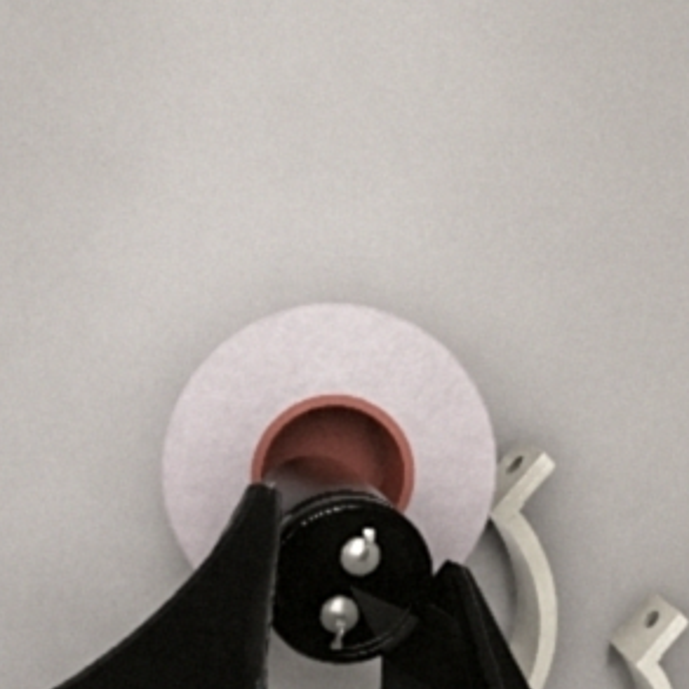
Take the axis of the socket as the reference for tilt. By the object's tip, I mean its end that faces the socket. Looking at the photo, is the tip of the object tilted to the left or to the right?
To the left.

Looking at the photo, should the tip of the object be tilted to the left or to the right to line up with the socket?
To the right.

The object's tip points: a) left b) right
a

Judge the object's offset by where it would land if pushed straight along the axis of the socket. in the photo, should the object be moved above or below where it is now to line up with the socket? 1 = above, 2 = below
1

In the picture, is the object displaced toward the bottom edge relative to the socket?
Yes

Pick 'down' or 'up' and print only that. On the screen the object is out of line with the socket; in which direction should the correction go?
up

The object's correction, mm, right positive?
5.5 mm

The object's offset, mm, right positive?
-5.5 mm

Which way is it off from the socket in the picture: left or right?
Left
